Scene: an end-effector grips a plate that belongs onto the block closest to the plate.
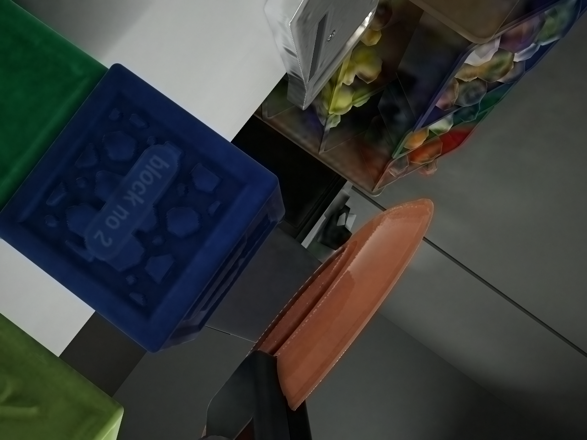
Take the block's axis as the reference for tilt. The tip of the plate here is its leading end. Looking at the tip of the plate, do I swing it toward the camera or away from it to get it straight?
Away

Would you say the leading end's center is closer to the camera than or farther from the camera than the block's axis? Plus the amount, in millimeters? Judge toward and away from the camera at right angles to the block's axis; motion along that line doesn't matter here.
Hard to tell from this view: somewhere between 8 mm closer and 3 mm farther. I'd look again from closer, or from another side.
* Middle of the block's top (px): (231, 272)
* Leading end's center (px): (288, 312)
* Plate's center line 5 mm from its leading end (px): (302, 323)
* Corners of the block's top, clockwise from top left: (282, 181), (288, 211), (193, 342), (152, 358)
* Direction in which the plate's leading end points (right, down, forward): [-0.76, -0.64, 0.00]
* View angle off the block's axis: 83 degrees
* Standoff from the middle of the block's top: 20 mm
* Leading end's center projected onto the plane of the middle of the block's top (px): (231, 270)
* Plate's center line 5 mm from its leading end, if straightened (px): (303, 322)
